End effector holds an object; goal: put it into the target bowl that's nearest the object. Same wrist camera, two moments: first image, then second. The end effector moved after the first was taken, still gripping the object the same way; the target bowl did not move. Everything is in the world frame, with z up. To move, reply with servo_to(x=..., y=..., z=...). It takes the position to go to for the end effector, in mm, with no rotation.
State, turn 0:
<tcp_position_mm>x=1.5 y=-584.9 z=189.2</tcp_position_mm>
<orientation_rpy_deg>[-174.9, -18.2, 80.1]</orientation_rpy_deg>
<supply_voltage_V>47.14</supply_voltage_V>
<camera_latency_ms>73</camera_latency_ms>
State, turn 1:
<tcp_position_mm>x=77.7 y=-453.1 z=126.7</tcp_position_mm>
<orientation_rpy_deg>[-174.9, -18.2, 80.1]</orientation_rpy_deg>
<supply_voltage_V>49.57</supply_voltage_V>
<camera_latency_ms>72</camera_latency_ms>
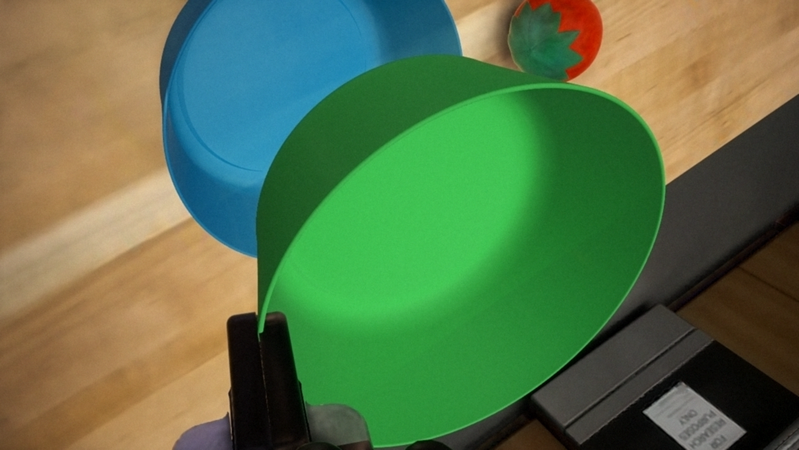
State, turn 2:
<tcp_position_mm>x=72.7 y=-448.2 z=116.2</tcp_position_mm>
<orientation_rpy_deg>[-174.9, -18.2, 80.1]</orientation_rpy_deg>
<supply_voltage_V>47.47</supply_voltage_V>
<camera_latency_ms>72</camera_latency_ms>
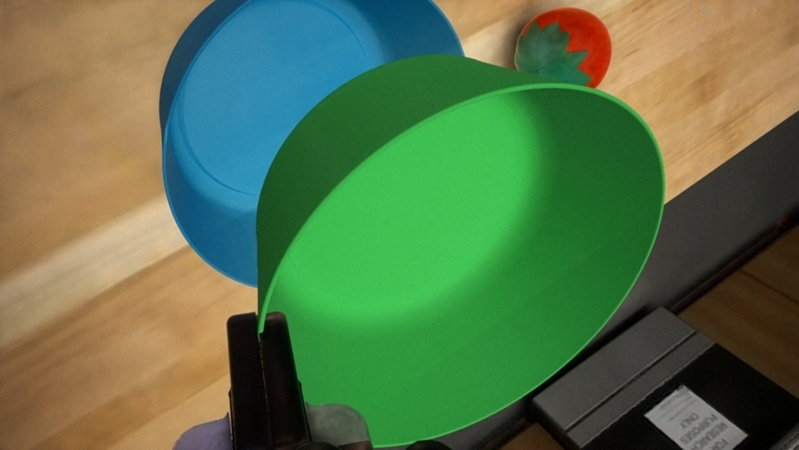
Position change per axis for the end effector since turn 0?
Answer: x=71.2 y=136.7 z=-73.0
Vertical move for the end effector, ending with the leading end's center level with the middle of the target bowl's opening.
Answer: servo_to(x=72.7, y=-448.2, z=78.7)
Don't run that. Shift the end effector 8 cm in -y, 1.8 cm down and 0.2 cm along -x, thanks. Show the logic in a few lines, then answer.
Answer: Now at x=72.7 y=-448.2 z=116.2
Move by x=-2.0 y=-80.0 z=-18.0
x: 72.7 - 2.0 = 70.7
y: -448.2 - 80.0 = -528.2
z: 116.2 - 18.0 = 98.2
Final answer: servo_to(x=70.7, y=-528.2, z=98.2)
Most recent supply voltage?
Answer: 47.47 V
